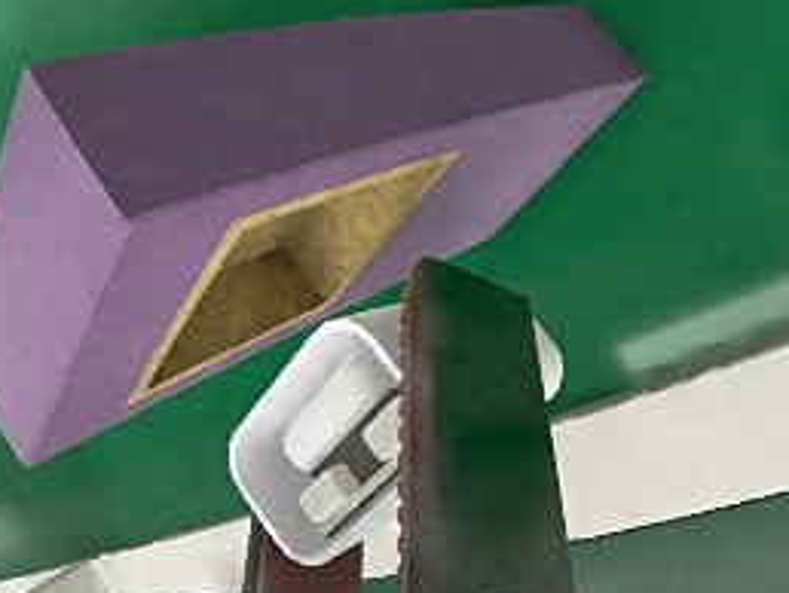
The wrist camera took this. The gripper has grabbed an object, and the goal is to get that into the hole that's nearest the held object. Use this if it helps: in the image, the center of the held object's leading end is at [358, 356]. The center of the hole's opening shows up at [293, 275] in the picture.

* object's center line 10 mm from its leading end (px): [390, 398]
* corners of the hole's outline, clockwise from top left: [242, 229], [446, 160], [325, 304], [143, 392]
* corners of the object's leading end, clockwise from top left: [329, 312], [481, 274], [377, 386], [224, 445]
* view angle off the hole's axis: 74 degrees
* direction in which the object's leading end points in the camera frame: [-0.60, -0.75, 0.26]
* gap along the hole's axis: 17.7 mm
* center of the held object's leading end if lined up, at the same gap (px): [352, 353]
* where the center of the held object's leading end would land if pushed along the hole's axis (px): [301, 281]
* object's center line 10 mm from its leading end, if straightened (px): [391, 399]
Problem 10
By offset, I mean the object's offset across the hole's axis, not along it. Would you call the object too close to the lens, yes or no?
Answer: No
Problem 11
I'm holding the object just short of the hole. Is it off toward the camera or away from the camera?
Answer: It's off away from the camera.
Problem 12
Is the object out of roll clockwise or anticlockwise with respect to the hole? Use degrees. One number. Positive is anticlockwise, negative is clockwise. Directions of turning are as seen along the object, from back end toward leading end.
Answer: -9
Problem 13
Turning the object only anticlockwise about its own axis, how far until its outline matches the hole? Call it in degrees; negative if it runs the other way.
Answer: 9
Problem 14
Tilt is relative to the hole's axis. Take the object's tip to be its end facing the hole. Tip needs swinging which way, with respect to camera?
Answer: Toward the camera.
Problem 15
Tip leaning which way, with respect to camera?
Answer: Away from the camera.
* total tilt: 7 degrees
